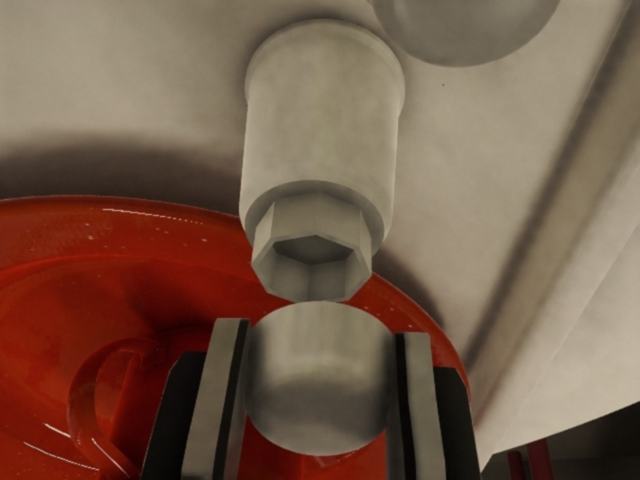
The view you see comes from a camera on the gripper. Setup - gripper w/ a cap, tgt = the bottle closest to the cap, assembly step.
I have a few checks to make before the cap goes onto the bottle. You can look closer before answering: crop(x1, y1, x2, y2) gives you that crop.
crop(90, 160, 410, 480)
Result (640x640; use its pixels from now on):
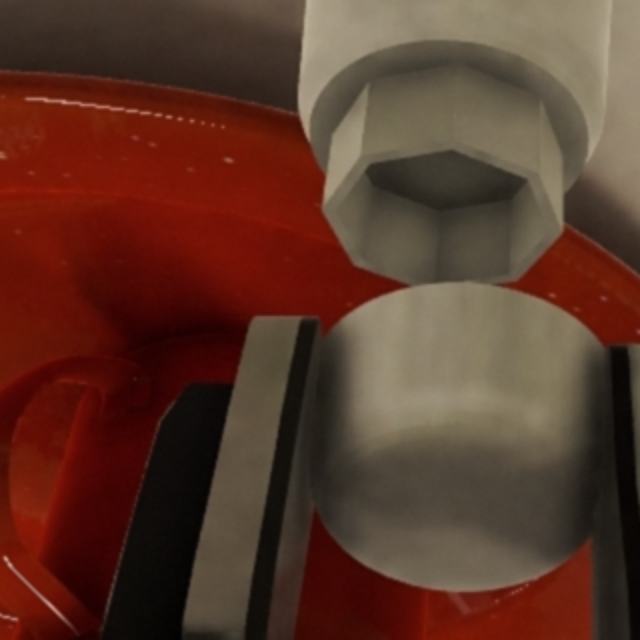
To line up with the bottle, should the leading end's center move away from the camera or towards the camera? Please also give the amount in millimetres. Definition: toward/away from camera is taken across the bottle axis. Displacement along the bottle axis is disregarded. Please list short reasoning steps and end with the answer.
Leading end at [463, 393], bottle at [442, 221]
Gap along the axis ≈ 17.8 mm
Pushed straight on, it lands at [470, 259]
Its miss has a component of 35.5 px away from the camera
Scale that way ≈ 5.63 px/mm
Offset = 35.5 / 5.63 = 6.3 mm
Answer: towards, 6.3 mm
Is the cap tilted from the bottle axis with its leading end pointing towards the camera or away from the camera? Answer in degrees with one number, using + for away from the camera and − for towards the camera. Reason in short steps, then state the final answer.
If it were straight, the cap would be seen about 57° from end-on
It's seen about 49° from end-on
Its back end leans 57 - 49 = 8° towards the camera, so its leading end points away from the camera
Answer: 8
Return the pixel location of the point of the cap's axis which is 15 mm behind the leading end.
[456, 512]
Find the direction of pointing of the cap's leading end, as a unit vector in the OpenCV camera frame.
[0.04, -0.63, 0.77]
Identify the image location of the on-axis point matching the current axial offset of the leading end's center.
[432, 357]
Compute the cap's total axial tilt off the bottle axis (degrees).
9°
